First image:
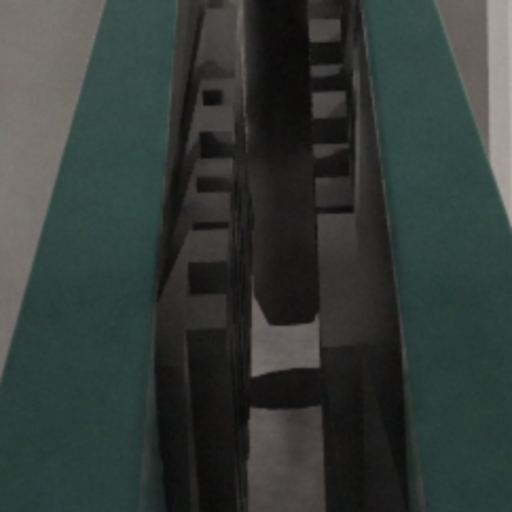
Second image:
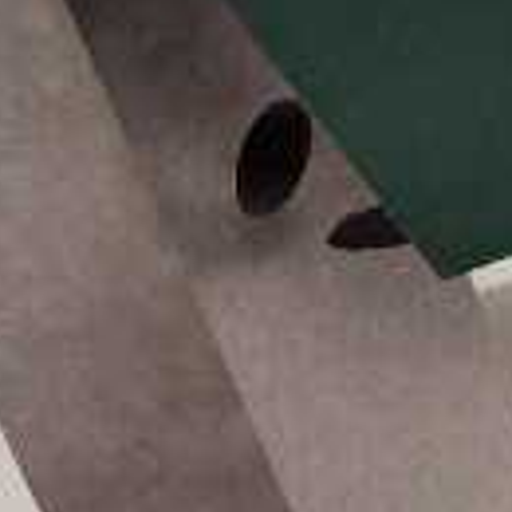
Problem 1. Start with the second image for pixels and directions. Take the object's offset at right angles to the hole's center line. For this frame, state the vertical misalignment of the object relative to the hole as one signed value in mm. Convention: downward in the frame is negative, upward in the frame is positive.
-5.4 mm
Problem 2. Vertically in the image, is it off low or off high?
Low
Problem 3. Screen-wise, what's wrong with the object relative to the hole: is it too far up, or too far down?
It's too far down on the screen.
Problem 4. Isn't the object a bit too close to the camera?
No
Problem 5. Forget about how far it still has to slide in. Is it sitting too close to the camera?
No
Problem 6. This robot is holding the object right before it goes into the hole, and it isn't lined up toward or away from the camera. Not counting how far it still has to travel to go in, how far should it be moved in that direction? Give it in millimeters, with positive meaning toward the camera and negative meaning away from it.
+3.3 mm
